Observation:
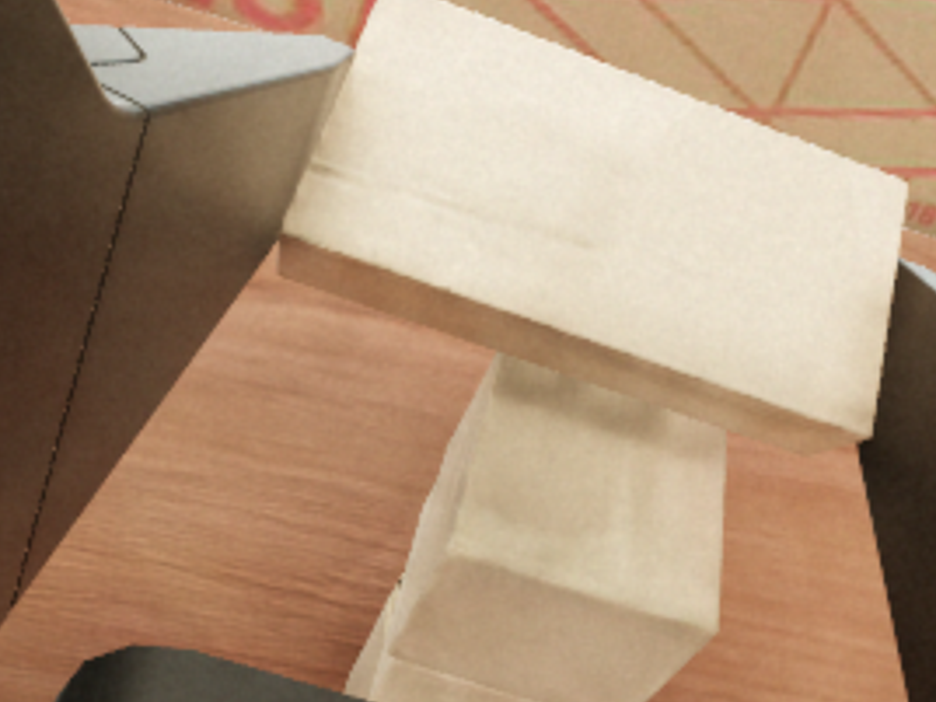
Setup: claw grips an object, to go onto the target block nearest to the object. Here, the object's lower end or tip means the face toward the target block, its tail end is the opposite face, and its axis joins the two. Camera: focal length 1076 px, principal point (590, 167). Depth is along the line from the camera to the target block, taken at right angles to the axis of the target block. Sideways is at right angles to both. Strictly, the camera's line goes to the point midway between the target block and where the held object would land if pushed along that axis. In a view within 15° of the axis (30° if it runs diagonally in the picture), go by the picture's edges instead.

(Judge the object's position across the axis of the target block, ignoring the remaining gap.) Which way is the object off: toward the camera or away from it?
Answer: Away from the camera, 11.3 mm.
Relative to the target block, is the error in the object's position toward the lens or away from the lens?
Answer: Away from the lens
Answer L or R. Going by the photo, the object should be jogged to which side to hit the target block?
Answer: R
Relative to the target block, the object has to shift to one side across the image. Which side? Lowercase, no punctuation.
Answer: right
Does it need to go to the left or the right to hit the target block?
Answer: right
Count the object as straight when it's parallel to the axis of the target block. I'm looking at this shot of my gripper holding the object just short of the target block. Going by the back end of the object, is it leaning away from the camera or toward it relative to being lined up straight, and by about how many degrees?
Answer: Toward the camera, 23°
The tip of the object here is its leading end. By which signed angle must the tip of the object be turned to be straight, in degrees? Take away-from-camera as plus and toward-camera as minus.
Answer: -23°
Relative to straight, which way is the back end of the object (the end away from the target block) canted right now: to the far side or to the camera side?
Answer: Camera side
